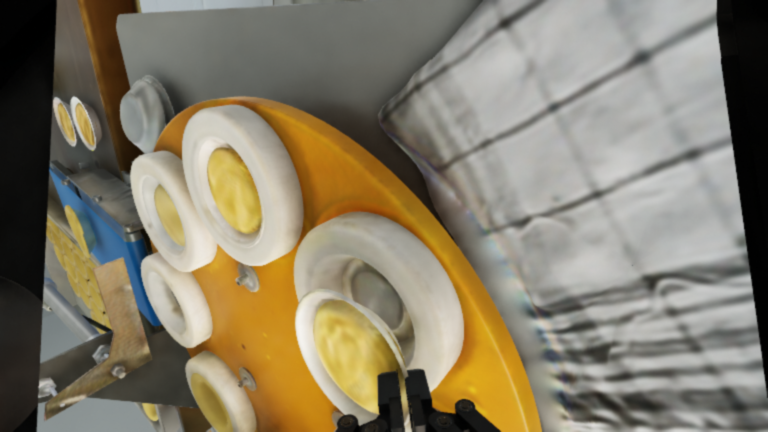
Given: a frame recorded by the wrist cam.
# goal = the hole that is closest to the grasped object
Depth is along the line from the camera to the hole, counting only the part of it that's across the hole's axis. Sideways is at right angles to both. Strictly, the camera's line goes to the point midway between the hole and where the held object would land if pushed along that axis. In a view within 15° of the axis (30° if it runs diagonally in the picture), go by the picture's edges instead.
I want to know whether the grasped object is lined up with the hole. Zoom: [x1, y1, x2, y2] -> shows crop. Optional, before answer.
[270, 172, 530, 432]
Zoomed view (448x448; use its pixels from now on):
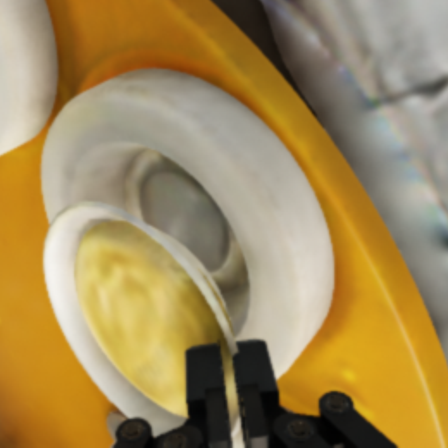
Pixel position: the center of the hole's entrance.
[153, 248]
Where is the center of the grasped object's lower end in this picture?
[167, 298]
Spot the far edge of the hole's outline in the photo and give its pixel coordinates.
[107, 289]
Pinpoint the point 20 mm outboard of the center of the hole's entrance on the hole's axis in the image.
[107, 284]
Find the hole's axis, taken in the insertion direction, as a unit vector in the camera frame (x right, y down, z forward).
[0.61, -0.32, 0.72]
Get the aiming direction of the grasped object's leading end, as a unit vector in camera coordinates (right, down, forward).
[0.63, -0.31, 0.71]
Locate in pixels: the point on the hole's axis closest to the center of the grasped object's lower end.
[133, 264]
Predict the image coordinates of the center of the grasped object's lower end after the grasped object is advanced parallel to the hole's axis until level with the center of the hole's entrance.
[186, 281]
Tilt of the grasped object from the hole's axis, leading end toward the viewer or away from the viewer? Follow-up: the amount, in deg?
1° toward
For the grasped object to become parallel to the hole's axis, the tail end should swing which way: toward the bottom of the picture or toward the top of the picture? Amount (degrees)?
1° down
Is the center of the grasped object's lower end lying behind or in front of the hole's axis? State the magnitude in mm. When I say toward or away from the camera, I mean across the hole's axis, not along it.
3 mm in front
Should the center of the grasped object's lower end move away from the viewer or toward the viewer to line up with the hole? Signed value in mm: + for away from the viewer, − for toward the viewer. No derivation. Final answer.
3
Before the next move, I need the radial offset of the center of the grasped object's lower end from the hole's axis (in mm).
14
